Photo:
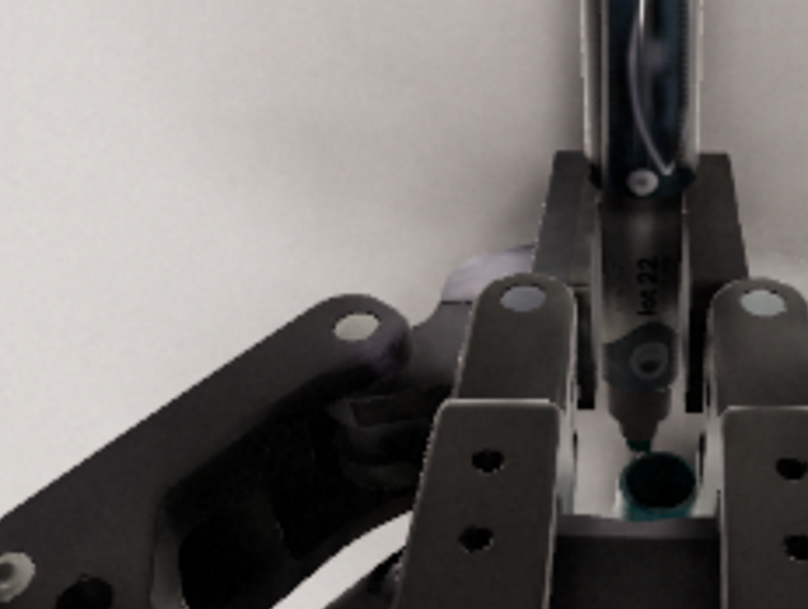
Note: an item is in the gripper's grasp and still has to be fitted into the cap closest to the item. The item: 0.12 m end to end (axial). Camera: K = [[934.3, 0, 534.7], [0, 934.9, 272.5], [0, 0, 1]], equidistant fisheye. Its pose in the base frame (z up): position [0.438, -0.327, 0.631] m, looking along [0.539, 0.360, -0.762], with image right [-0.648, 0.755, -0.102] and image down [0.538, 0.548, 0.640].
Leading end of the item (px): (642, 448)
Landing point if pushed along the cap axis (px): (641, 473)
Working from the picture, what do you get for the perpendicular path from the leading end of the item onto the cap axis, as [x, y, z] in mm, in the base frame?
[-2.7, 2.7, 1.9]
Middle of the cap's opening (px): (660, 481)
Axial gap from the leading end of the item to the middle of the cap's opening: 7.6 mm
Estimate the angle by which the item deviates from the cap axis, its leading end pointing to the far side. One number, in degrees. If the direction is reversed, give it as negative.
1
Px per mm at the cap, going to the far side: 3.9
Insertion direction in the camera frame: [0.05, 0.78, 0.62]
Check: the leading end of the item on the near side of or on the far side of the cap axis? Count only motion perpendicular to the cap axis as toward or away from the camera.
Far side
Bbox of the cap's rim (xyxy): [625, 454, 694, 508]
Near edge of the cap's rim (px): (658, 508)
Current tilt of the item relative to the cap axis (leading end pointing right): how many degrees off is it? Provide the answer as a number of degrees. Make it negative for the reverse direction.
1
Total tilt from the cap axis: 1 degree
